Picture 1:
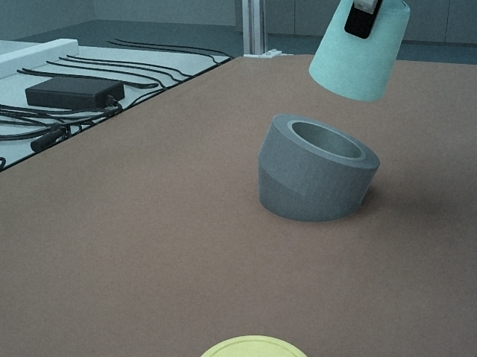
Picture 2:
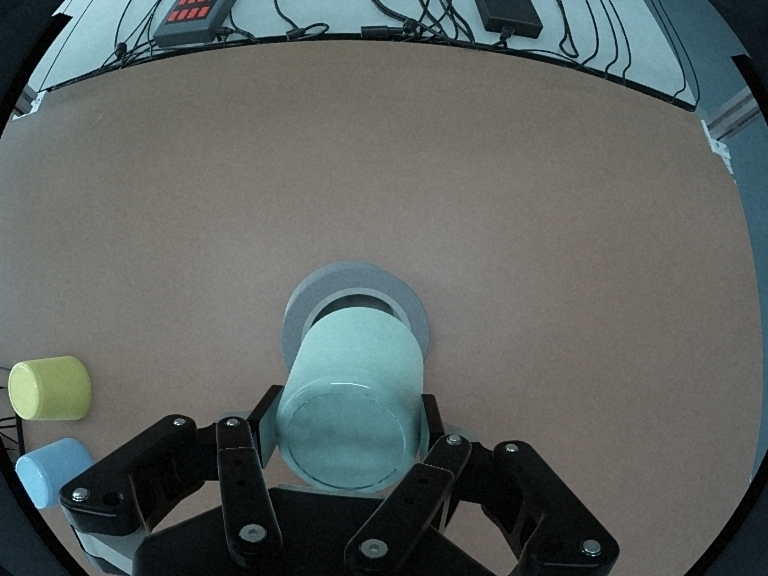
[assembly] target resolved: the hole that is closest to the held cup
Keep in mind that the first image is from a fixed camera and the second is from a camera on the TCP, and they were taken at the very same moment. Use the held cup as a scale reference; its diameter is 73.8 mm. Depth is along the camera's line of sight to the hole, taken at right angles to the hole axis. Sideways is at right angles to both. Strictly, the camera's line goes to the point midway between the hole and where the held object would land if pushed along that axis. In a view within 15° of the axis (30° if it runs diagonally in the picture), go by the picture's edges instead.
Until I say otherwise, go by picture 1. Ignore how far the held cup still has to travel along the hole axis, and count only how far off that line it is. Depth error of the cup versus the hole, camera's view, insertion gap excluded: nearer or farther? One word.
nearer
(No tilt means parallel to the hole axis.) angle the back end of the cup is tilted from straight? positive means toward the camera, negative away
+13°
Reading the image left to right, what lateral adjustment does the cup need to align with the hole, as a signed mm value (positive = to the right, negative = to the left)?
+6 mm
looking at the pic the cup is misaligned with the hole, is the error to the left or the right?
to the left
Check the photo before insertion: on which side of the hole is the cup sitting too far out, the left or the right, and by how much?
The left, 6 mm
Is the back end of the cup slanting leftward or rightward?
It slants leftward.
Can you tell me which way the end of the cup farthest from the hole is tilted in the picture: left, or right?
Left
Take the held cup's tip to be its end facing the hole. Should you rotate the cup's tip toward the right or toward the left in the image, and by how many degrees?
Toward the left, 2°
